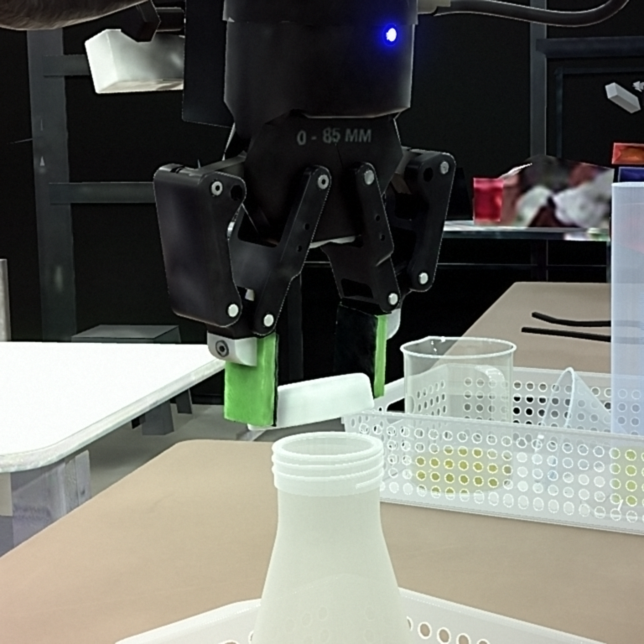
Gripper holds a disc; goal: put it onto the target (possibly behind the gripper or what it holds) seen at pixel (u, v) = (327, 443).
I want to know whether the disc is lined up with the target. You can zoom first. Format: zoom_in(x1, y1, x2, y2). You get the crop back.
zoom_in(200, 340, 430, 570)
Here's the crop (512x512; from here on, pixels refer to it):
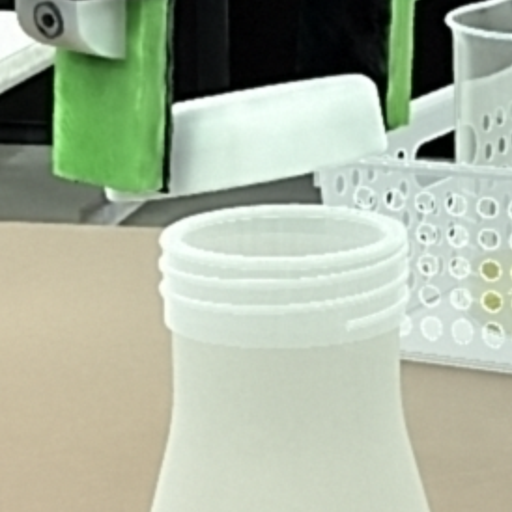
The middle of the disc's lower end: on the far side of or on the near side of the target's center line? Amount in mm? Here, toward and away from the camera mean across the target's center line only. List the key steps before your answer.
Leading end at [248, 175], target at [283, 231]
Gap along the axis ≈ 8.2 mm
Pushed straight on, it lands at [249, 218]
Its miss has a component of 13.4 px to the far side
Scale that way ≈ 1.24 px/mm
Offset = 13.4 / 1.24 = 10.8 mm
Answer: far side, 10.8 mm
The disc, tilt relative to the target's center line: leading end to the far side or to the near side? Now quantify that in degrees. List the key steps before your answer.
If it were straight, the disc would be seen about 78° from end-on
It's seen about 86° from end-on
Its back end leans 86 - 78 = 8° to the far side, so its leading end points to the near side
Answer: near side, 8 degrees
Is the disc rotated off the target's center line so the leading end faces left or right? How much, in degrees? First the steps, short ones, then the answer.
Leading end at [248, 175]
10 mm back along its center line: [238, 122]
If it were straight, that would be at [246, 122]
The difference has a component of 8.4 px left
At about 5.41 px/mm, that's 8.4 / 5.41 = 1.6 mm
Its back end leans asin(1.6 / 10) = 9° that way, so its leading end points right
Answer: right, 9 degrees
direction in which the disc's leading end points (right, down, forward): [0.18, 0.98, 0.00]
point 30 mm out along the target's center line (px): [280, 69]
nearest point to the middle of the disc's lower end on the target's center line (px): [282, 187]
